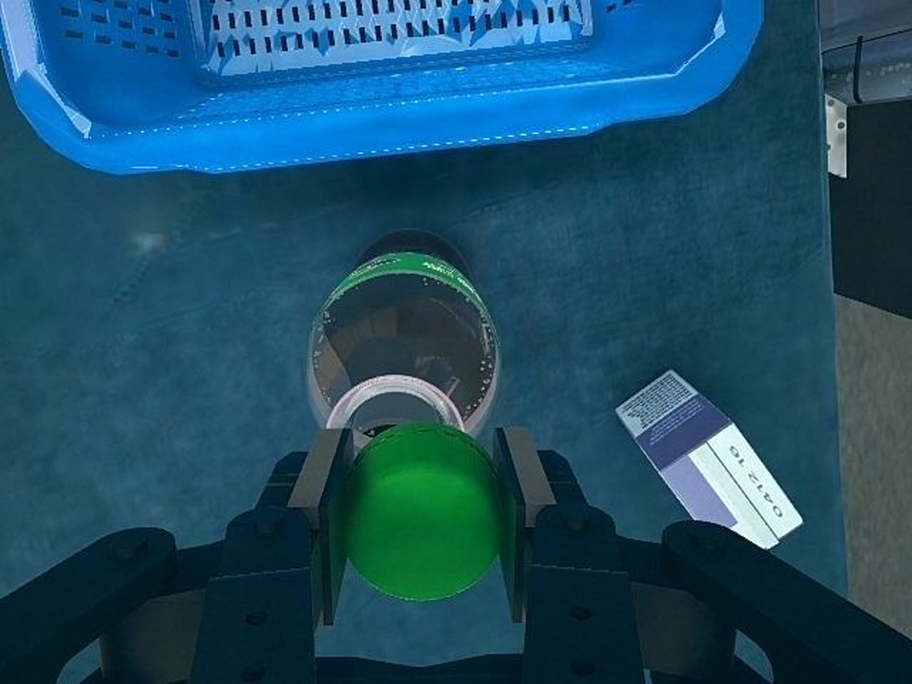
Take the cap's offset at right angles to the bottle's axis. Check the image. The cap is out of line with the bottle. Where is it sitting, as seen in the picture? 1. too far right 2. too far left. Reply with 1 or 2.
1
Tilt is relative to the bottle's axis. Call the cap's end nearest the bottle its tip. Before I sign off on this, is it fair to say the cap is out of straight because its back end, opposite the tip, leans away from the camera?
Yes
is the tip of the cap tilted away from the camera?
no
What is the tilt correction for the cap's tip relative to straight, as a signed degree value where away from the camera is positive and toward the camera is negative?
+6°
